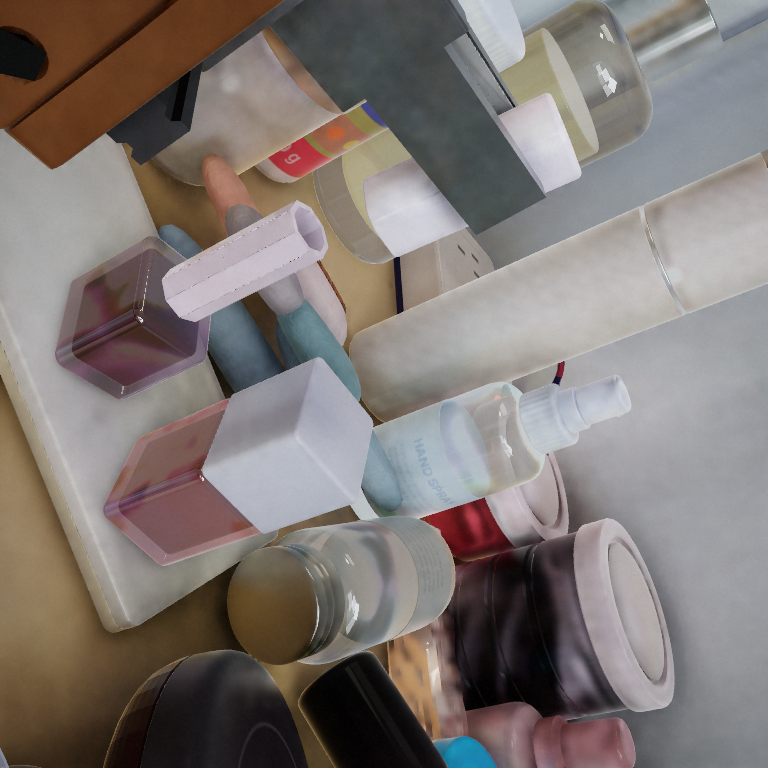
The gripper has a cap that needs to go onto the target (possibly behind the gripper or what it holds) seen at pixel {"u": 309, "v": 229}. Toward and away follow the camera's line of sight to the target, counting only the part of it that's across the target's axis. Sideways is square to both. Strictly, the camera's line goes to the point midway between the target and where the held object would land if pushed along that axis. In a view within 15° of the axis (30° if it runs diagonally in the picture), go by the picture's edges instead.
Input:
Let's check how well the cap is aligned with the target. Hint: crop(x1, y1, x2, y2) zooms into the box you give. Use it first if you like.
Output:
crop(230, 20, 630, 420)
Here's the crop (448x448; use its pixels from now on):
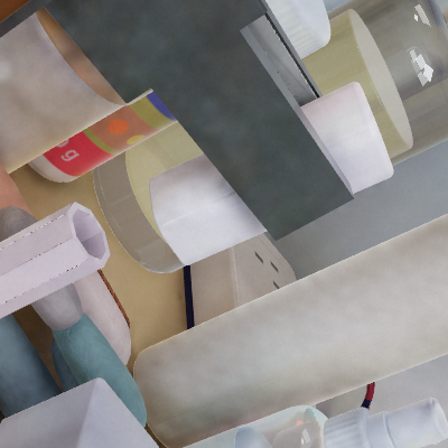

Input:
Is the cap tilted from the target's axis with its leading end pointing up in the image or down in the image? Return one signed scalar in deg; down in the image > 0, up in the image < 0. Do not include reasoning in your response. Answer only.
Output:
-3

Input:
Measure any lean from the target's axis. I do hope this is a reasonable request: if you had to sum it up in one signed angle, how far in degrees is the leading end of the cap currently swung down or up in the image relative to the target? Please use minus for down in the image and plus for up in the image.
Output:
+3°

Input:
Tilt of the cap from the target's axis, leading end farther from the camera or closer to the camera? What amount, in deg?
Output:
7 degrees closer

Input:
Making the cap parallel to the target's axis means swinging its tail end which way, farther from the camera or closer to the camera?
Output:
Closer

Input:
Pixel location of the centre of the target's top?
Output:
[89, 234]

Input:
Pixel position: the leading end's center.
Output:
[168, 222]

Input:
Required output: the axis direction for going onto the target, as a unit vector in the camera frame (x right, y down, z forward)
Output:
[-0.83, 0.34, 0.43]

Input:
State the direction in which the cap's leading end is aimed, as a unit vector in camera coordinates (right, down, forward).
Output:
[-0.89, 0.34, 0.31]

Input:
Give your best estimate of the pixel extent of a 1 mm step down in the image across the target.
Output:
5.0

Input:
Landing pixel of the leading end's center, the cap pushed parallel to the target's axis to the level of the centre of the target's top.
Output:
[102, 256]
